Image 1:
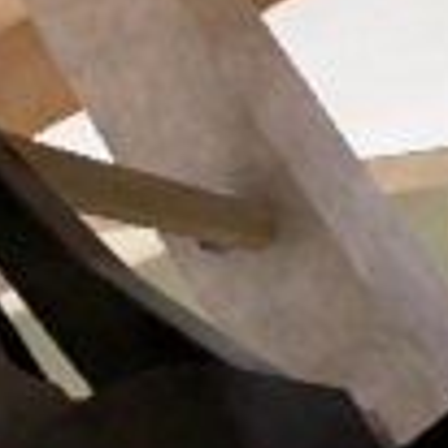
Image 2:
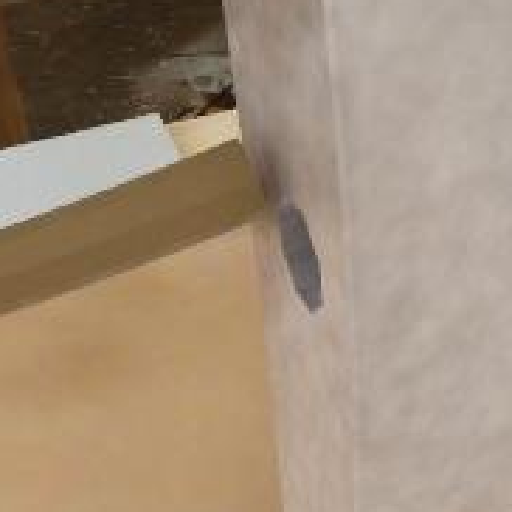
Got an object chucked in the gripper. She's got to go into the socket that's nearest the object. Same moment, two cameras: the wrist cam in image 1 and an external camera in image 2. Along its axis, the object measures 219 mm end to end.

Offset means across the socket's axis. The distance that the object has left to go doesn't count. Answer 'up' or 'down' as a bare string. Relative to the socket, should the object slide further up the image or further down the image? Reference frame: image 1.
up
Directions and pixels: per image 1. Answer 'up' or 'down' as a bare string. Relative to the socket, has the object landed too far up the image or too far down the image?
down
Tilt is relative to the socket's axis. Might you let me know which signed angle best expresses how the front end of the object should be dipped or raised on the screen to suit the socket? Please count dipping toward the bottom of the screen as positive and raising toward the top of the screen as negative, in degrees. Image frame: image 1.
-13°
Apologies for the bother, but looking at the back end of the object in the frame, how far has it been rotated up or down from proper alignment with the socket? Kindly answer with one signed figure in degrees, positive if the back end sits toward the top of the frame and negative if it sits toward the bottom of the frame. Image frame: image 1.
+13°
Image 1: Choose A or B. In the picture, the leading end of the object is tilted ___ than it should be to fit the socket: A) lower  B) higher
A
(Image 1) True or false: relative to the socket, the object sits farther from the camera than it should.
False
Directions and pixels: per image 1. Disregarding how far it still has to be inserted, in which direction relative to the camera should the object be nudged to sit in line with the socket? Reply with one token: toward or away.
away
